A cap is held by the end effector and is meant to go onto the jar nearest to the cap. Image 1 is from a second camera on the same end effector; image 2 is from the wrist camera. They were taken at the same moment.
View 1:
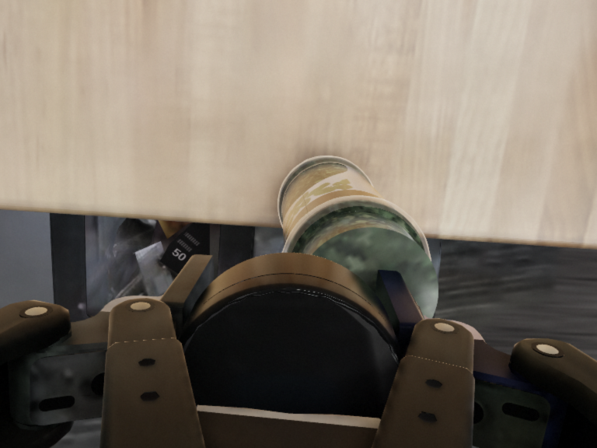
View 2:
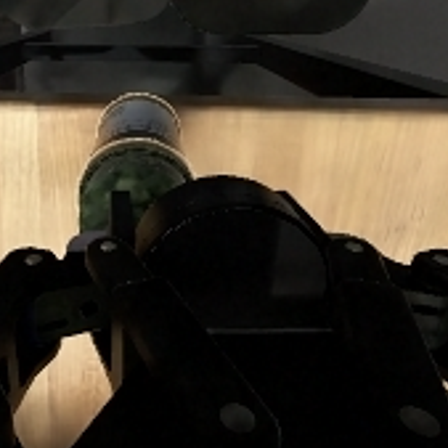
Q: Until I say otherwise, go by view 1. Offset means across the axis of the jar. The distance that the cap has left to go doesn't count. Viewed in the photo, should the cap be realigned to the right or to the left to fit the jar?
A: Right

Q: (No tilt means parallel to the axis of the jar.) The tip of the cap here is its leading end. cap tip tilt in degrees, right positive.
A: 3

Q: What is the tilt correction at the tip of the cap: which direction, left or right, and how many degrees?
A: Left, 3°

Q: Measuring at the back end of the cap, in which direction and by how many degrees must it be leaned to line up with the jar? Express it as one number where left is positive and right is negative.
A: -3°
